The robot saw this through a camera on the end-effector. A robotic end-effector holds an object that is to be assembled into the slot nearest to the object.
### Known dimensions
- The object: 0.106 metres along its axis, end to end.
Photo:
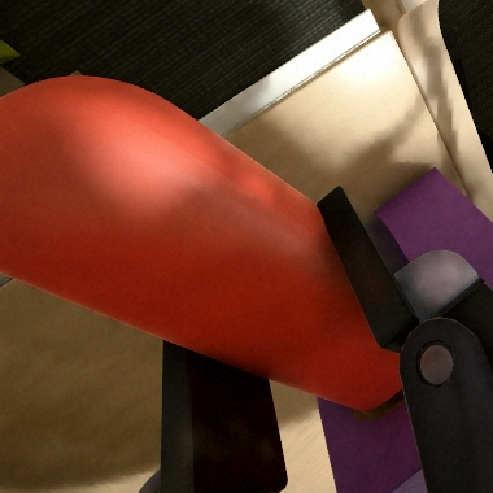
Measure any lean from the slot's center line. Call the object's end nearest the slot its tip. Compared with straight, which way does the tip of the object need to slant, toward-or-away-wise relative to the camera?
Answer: Away from the camera
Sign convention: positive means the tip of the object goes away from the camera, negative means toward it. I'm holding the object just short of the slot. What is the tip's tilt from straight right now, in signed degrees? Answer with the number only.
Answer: -4.4
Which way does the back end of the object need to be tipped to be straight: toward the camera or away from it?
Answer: The back end needs to be tipped toward the camera.
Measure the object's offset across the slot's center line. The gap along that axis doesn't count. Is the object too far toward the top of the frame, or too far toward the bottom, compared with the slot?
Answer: Too far toward the bottom
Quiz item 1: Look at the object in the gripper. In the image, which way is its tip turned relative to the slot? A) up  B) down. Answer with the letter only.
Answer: A
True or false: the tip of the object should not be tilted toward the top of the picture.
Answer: True
